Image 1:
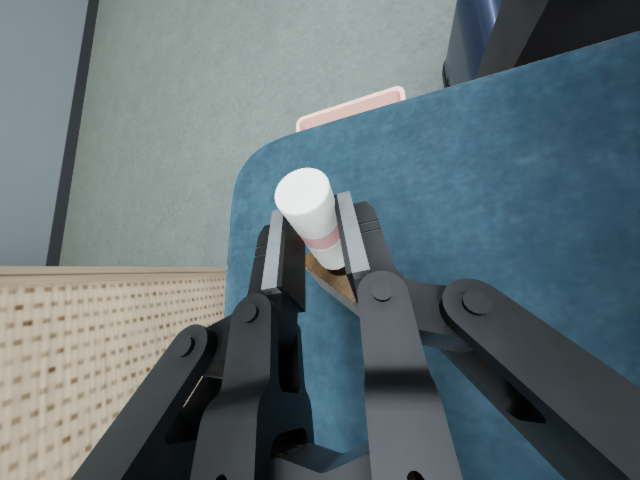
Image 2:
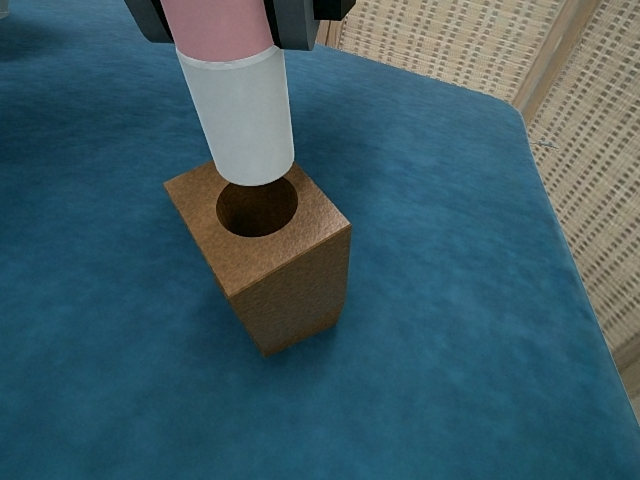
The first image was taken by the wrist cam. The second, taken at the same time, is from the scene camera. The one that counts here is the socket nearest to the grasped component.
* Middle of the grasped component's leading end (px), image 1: (334, 254)
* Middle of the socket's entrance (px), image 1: (340, 258)
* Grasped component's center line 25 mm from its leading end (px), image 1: (324, 235)
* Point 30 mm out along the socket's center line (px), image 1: (330, 234)
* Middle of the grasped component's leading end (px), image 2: (255, 160)
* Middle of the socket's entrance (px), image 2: (257, 202)
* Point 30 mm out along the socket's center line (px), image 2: (231, 115)
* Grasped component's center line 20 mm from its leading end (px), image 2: (239, 86)
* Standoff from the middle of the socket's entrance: 13.8 mm
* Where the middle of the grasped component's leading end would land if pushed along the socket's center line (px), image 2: (264, 194)
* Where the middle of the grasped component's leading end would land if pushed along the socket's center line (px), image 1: (338, 263)
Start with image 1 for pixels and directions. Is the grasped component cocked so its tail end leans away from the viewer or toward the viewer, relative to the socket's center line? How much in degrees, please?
5° toward
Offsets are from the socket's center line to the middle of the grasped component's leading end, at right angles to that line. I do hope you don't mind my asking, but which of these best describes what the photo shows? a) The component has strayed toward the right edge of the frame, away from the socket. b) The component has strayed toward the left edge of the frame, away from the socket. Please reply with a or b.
b
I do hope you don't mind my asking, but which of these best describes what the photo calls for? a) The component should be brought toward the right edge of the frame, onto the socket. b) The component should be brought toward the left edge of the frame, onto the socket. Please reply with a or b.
a
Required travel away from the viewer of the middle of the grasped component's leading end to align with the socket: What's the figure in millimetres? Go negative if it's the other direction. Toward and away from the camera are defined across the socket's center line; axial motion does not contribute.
+2.7
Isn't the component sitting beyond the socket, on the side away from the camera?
No
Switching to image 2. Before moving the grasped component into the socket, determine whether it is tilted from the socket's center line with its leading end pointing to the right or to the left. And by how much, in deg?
2° left
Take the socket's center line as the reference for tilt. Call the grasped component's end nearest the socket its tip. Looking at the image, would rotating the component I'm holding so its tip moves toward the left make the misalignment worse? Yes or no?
Yes
